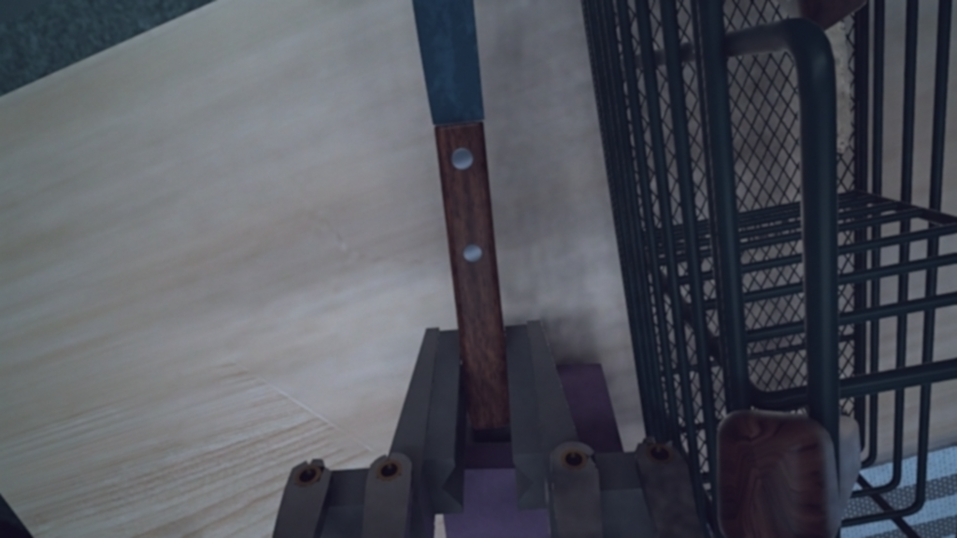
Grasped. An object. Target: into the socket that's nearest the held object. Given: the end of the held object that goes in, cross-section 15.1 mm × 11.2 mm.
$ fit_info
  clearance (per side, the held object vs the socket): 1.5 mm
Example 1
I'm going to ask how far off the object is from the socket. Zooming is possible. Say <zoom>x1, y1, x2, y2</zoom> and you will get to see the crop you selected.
<zoom>400, 250, 640, 490</zoom>
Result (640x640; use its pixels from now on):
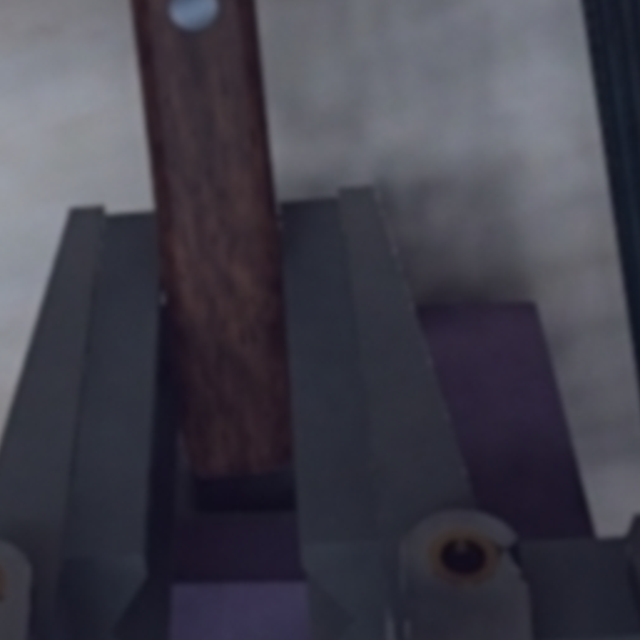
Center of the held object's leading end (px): [243, 459]
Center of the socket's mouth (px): [254, 478]
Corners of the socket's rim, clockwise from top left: [192, 448], [324, 445], [322, 510], [180, 513]
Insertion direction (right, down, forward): [0.09, 0.95, 0.31]
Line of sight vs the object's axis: 54°
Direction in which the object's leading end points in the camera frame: [0.10, 0.94, 0.34]
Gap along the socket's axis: 6.0 mm
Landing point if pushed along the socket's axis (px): [247, 499]
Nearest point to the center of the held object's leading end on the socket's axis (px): [250, 439]
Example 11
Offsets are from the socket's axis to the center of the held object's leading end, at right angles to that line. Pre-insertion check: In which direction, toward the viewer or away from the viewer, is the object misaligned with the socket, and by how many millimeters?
Toward the viewer, 4.3 mm
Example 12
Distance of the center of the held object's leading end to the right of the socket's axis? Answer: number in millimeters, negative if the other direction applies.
-1.2
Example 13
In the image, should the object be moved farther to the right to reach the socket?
Yes
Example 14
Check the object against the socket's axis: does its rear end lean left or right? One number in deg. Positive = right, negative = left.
-1
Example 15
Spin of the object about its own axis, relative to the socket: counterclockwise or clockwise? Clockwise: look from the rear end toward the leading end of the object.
Counterclockwise
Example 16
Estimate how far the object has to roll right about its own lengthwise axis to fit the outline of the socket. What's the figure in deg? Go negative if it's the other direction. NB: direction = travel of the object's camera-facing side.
-7
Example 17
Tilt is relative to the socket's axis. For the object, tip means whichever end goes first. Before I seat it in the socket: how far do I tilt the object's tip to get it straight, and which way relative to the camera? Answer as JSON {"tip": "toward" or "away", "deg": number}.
{"tip": "toward", "deg": 2}
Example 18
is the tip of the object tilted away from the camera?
yes
